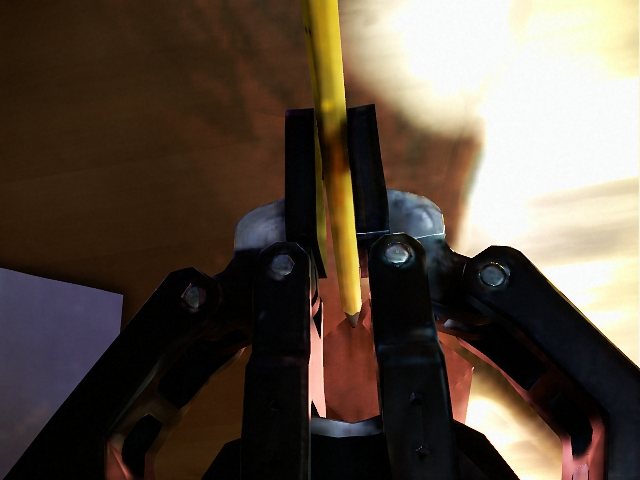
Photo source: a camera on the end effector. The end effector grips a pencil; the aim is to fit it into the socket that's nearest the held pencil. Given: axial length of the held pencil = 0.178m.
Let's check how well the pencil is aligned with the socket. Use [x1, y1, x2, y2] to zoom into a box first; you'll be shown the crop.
[300, 240, 430, 370]
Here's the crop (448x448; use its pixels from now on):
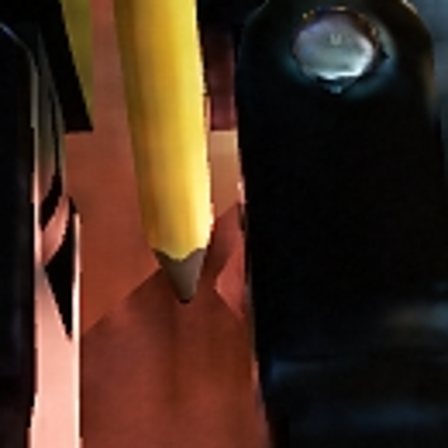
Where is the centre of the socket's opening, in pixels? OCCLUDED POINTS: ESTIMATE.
(268, 281)
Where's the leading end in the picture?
(185, 298)
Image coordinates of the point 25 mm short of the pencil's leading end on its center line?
(173, 184)
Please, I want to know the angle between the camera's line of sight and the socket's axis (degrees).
33 degrees
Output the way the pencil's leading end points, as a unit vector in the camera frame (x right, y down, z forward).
[0.10, 0.59, 0.80]
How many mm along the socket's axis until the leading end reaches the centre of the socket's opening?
1.2 mm
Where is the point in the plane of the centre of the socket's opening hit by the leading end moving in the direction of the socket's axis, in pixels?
(185, 304)
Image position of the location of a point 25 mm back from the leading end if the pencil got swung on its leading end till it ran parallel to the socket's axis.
(167, 168)
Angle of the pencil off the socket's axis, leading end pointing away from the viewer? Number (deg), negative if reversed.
5
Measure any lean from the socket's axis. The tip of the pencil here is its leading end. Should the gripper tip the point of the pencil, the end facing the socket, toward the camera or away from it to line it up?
Toward the camera
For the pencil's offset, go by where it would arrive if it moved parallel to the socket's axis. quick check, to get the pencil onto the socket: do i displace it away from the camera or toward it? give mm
away from the camera, 1.9 mm
